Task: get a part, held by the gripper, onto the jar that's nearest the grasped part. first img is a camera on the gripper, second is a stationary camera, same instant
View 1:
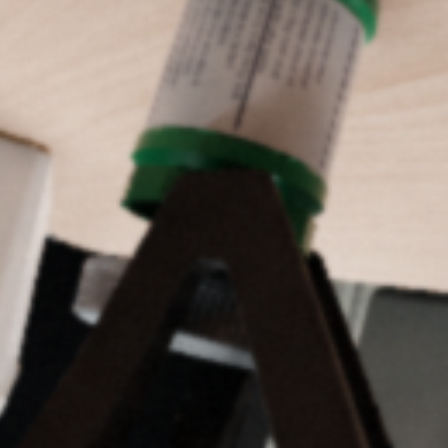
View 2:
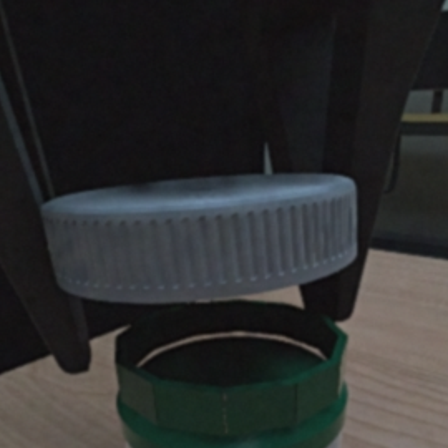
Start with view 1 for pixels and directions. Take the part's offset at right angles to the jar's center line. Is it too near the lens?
Yes
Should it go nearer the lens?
No
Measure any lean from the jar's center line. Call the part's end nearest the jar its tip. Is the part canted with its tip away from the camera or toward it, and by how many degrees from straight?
Tip away from the camera, 4°
